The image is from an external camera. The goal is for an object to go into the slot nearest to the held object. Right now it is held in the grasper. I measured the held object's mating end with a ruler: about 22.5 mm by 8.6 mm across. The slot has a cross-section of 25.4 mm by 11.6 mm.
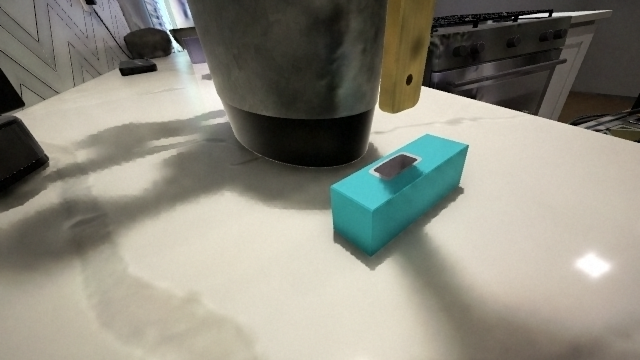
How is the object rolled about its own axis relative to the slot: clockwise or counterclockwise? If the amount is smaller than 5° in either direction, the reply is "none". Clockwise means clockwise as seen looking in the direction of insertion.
none
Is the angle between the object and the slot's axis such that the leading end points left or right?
Left
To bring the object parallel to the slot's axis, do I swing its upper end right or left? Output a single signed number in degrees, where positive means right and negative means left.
-3
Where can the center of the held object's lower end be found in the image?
(397, 109)
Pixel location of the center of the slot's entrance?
(395, 164)
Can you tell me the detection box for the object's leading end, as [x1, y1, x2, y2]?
[380, 104, 414, 115]
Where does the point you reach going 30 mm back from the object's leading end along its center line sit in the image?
(406, 38)
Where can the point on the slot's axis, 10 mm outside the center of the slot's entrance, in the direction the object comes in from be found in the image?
(396, 147)
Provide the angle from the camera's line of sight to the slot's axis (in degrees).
61°
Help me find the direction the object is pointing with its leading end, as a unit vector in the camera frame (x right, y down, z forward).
[0.04, 0.85, 0.52]
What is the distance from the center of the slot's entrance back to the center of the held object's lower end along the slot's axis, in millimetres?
29.2 mm
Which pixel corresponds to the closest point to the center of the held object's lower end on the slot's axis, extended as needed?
(399, 110)
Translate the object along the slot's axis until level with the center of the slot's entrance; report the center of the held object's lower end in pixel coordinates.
(393, 163)
